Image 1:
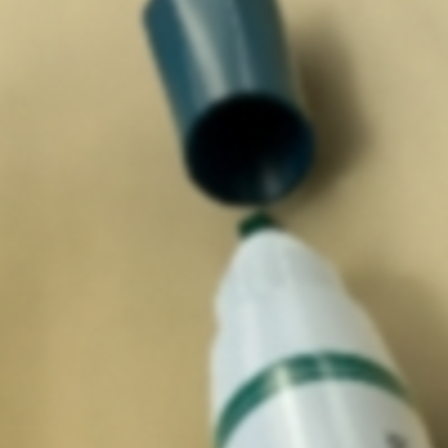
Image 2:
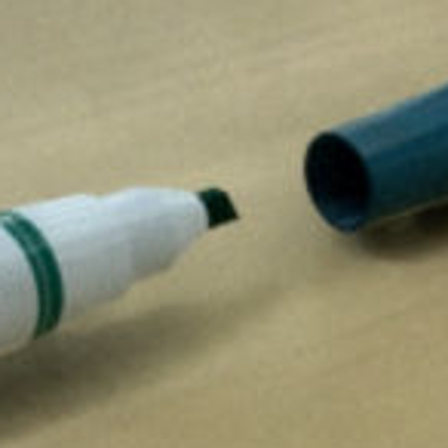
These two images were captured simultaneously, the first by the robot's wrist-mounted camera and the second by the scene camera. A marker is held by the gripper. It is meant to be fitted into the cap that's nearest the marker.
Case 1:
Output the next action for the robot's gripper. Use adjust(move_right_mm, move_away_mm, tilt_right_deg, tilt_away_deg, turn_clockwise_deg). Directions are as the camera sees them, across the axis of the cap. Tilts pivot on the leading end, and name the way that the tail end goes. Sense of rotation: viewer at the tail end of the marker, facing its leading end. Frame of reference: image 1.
adjust(0.7, 1.8, 0, 0, 0)
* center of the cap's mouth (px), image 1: (249, 150)
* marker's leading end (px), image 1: (263, 227)
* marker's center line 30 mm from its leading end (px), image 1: (309, 394)
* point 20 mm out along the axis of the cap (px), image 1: (275, 243)
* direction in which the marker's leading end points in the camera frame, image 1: [-0.20, -0.50, 0.84]
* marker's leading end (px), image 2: (234, 206)
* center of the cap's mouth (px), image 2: (338, 182)
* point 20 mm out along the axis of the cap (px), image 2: (230, 221)
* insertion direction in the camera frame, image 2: [0.76, -0.27, 0.59]
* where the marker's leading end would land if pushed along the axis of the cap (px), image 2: (338, 169)
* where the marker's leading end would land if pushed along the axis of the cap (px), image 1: (239, 137)
